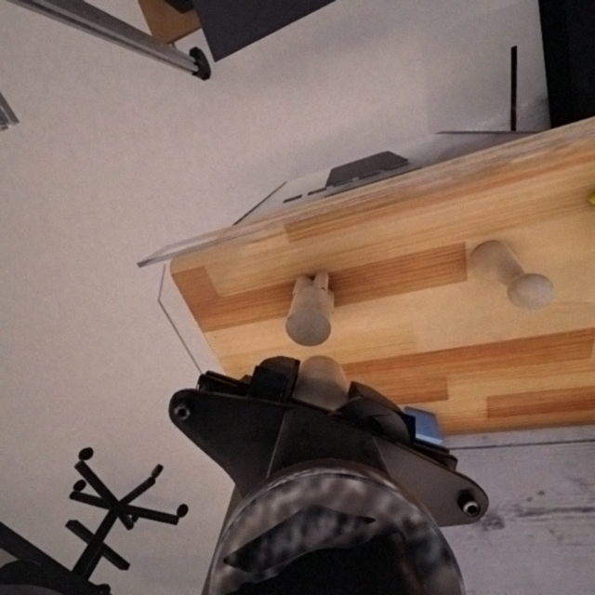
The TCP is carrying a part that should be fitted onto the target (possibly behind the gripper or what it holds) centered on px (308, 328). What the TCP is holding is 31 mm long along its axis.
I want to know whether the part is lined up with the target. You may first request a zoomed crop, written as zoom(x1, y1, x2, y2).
zoom(210, 260, 420, 470)
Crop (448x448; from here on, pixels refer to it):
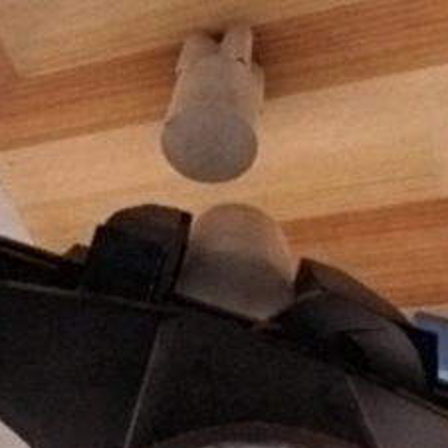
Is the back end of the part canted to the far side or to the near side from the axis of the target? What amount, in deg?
Near side, 19.4 degrees
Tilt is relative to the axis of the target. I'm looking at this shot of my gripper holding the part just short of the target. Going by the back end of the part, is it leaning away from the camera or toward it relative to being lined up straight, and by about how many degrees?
Toward the camera, 19.4°
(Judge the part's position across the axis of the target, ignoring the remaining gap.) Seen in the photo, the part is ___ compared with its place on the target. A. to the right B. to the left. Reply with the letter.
A
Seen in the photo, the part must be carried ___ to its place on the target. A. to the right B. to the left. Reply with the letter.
B
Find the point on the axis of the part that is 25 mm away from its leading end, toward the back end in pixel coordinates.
(231, 299)
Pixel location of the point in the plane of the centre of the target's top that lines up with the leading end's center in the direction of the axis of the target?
(240, 198)
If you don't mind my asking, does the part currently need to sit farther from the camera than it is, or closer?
closer
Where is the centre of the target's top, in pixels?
(208, 145)
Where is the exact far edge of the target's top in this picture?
(204, 183)
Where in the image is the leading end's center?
(235, 251)
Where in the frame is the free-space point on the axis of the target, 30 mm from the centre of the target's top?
(196, 214)
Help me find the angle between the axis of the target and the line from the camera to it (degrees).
35.7 degrees
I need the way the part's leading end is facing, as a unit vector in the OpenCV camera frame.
[0.12, -0.17, 0.98]
